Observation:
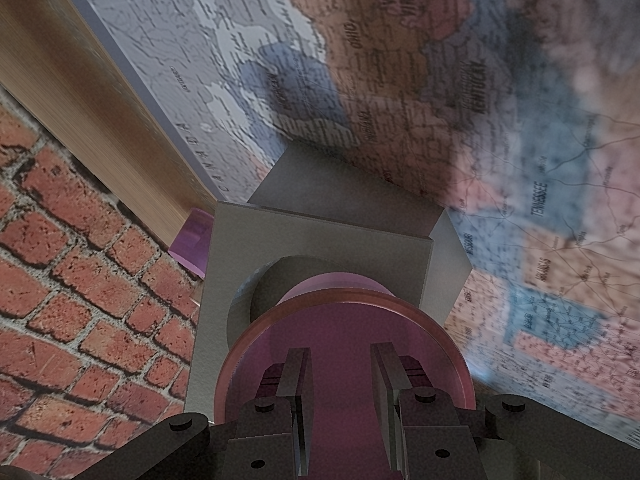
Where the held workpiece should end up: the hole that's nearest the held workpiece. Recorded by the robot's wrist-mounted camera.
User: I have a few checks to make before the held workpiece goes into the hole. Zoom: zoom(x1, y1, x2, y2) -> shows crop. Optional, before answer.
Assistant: zoom(170, 110, 540, 480)
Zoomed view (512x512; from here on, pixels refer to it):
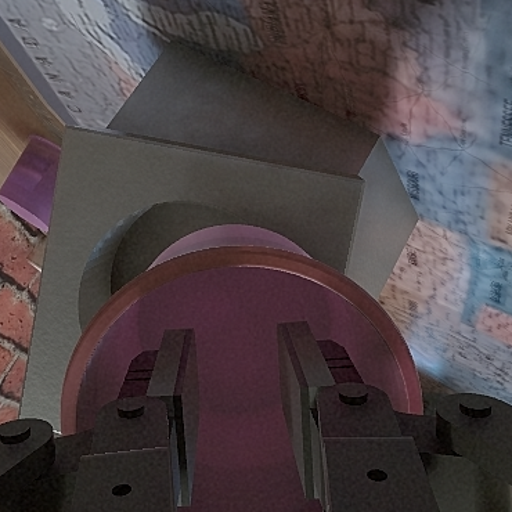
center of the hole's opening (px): (183, 310)
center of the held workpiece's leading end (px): (233, 322)
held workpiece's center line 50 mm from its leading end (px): (240, 417)
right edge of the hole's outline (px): (294, 315)
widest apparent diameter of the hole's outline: 222 px
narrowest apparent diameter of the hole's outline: 211 px
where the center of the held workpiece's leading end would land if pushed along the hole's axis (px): (239, 310)
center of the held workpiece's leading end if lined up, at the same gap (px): (173, 321)

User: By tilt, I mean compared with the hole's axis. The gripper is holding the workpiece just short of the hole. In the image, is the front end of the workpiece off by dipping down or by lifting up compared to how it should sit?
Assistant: up

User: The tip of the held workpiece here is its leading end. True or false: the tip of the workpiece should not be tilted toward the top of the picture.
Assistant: True

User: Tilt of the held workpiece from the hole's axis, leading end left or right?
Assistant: left

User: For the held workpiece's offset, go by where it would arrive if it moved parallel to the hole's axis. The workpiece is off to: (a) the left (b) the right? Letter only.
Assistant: b

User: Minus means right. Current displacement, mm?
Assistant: -17 mm
